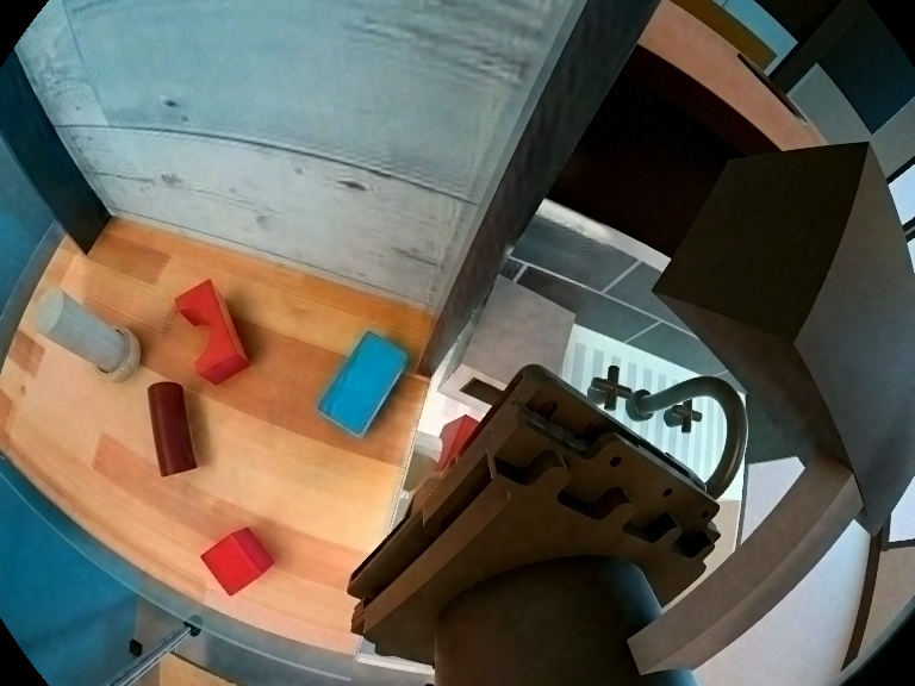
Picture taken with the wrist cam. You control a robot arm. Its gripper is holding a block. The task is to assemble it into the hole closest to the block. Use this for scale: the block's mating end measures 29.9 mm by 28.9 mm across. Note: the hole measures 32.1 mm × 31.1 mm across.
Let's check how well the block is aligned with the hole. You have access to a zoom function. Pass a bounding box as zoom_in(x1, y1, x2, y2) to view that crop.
zoom_in(410, 310, 550, 450)
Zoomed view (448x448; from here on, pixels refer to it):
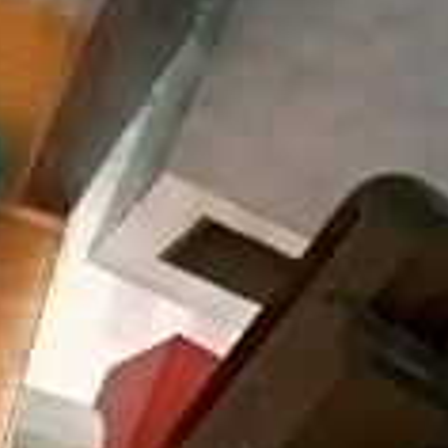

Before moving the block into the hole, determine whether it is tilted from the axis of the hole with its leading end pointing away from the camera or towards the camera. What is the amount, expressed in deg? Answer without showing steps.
9° away

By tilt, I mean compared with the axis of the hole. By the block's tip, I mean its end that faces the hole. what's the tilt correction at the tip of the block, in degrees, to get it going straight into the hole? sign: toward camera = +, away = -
+9°

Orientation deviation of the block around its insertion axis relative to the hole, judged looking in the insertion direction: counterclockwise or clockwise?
clockwise

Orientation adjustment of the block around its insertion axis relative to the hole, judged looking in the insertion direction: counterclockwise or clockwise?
counterclockwise

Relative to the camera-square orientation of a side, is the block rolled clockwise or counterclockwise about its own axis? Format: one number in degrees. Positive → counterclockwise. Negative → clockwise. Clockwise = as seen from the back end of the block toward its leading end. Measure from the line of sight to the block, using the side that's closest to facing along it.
-22

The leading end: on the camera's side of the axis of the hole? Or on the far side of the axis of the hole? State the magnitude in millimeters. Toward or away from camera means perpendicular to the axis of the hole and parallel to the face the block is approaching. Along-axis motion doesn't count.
Hard to tell from this view: somewhere between 2.0 mm to the camera's side and 8.0 mm to the far side. A closer look or another angle would help.
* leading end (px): (212, 388)
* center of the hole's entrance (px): (265, 279)
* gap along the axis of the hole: 22.3 mm
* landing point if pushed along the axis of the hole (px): (256, 275)
